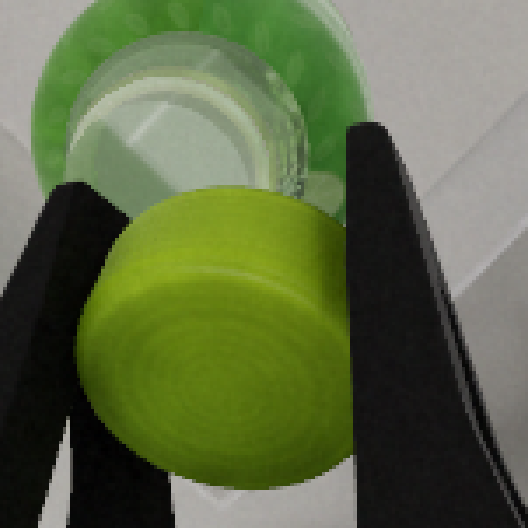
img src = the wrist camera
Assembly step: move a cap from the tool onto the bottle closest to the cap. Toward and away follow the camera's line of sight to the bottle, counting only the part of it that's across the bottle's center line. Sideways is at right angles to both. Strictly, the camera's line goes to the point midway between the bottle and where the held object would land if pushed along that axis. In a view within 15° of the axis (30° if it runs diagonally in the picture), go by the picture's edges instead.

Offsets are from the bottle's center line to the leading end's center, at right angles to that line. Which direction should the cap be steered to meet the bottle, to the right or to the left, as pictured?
It should be steered to the left.
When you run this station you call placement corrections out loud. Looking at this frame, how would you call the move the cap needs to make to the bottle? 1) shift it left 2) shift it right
1
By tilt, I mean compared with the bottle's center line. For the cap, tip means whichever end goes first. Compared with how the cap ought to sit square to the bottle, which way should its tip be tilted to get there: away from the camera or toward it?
Away from the camera
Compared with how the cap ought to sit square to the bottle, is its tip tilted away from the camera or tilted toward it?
Toward it
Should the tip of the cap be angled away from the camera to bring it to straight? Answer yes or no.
yes
